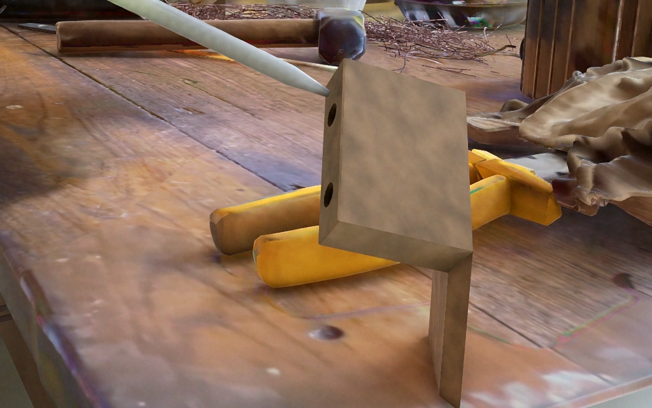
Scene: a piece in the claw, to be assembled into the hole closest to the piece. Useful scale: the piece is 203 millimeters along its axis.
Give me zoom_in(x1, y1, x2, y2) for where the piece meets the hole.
zoom_in(250, 30, 380, 160)
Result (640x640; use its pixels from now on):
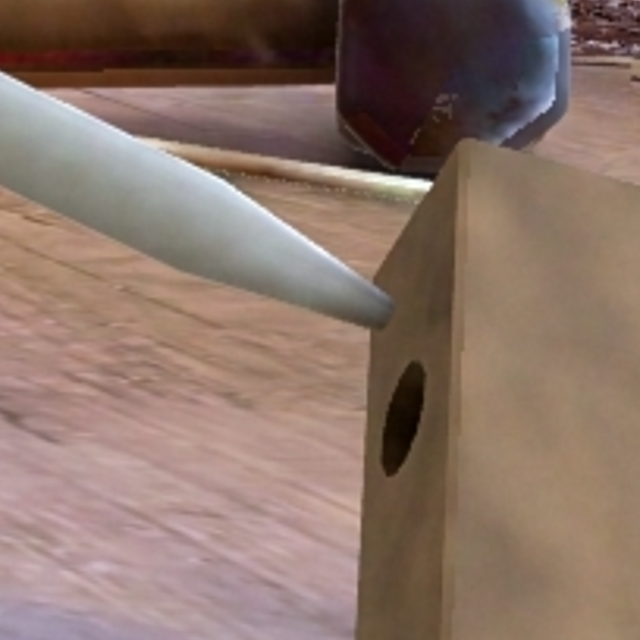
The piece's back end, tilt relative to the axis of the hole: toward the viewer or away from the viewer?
toward
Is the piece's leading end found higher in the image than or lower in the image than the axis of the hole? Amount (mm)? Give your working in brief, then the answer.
Leading end at [386, 316], hole at [402, 418]
Gap along the axis ≈ 2.5 mm
Pushed straight in, it lands at [427, 327]
Its miss has a component of 94.3 px toward the top of the picture
Scale that way ≈ 17.96 px/mm
Offset = 94.3 / 17.96 = 5.3 mm
=> 5.3 mm higher
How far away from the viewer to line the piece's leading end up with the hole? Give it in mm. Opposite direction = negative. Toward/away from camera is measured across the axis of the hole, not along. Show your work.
Leading end at [386, 316], hole at [402, 418]
Gap along the axis ≈ 2.5 mm
Pushed straight in, it lands at [427, 327]
Its miss has a component of 1.0 px toward the viewer
Scale that way ≈ 4.89 px/mm
Offset = 1.0 / 4.89 = 0.2 mm
=> 0.2
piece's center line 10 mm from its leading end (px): [231, 240]
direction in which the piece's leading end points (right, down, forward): [0.85, 0.37, 0.36]
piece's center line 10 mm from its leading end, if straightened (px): [217, 270]
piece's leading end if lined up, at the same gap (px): [361, 407]
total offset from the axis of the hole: 5.3 mm
